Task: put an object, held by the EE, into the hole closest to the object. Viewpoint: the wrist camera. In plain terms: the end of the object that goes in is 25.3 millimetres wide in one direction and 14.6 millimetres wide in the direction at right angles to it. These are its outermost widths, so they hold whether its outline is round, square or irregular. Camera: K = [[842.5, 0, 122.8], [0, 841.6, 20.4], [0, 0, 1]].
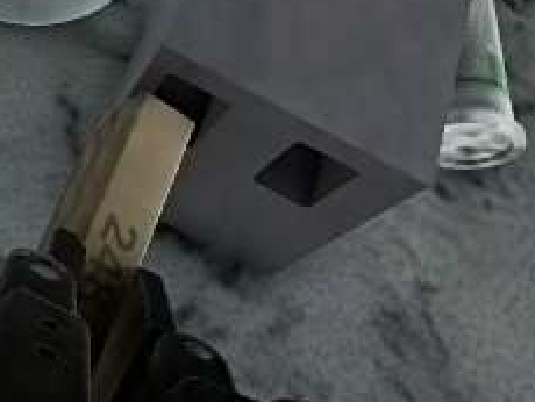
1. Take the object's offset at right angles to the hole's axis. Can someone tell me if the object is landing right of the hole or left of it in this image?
It's landing left of it.
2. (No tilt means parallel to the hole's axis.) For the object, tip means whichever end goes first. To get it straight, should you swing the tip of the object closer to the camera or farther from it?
farther
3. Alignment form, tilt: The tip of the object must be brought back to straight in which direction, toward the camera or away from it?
The tip must be brought back 6° away from the camera.
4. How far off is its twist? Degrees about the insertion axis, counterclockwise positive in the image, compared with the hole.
-15
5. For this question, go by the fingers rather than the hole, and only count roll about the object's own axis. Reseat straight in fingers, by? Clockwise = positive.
-14°
